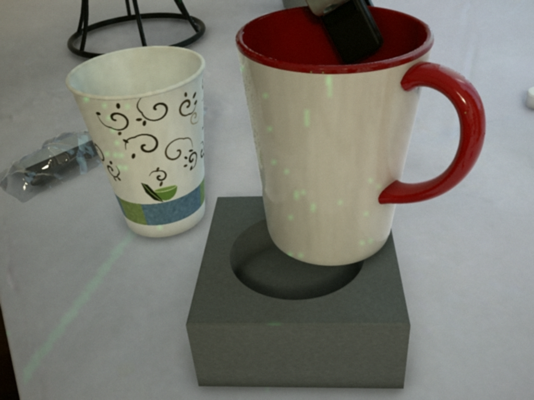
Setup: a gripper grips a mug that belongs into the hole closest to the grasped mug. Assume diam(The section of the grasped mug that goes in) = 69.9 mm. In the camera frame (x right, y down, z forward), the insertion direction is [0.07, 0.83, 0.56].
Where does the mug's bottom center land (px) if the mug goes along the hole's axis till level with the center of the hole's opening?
(328, 229)
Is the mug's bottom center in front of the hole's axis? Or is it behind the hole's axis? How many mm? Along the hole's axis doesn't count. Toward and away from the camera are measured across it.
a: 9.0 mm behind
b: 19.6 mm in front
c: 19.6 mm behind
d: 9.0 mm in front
c
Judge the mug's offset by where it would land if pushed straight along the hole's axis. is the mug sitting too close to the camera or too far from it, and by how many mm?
too far from the camera, 19.6 mm
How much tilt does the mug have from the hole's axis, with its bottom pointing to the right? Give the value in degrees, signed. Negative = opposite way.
-1.3
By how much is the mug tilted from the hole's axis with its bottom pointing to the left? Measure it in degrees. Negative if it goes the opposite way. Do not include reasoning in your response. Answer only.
1.3
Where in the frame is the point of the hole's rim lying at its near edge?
(295, 299)
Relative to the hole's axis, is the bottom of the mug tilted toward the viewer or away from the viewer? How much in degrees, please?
0.5° away
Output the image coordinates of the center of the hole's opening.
(296, 252)
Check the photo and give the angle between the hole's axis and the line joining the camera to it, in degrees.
50.5
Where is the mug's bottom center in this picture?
(328, 227)
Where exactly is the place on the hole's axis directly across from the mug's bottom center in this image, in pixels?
(296, 250)
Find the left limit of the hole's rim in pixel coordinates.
(229, 253)
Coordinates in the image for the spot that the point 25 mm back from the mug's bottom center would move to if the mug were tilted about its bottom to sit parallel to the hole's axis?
(328, 189)
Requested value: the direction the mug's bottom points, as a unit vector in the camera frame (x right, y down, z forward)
[0.04, 0.82, 0.57]
